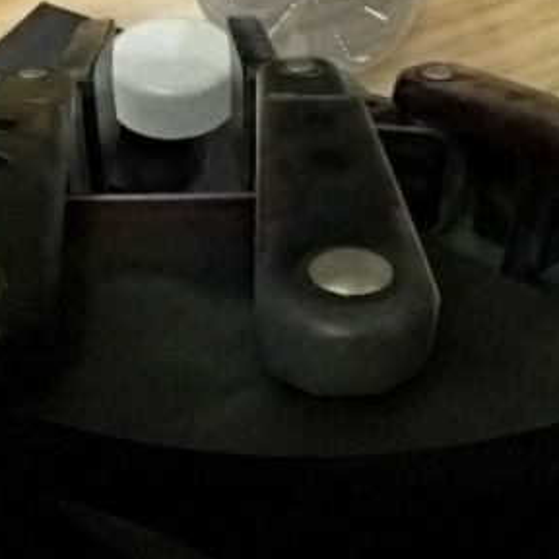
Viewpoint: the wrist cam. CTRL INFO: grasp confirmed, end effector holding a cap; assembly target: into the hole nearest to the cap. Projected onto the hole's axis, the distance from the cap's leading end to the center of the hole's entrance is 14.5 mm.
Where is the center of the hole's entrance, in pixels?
(147, 147)
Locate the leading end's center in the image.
(173, 95)
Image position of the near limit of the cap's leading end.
(167, 139)
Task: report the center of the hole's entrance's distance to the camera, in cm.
15.0 cm
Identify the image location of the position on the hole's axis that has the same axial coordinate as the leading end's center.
(155, 95)
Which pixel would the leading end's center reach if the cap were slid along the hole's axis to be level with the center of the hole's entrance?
(164, 147)
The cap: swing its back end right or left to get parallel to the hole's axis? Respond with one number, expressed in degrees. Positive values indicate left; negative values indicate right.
-10
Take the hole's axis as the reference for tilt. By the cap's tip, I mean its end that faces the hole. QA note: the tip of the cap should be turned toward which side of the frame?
Left
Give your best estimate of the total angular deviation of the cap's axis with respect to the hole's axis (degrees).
10
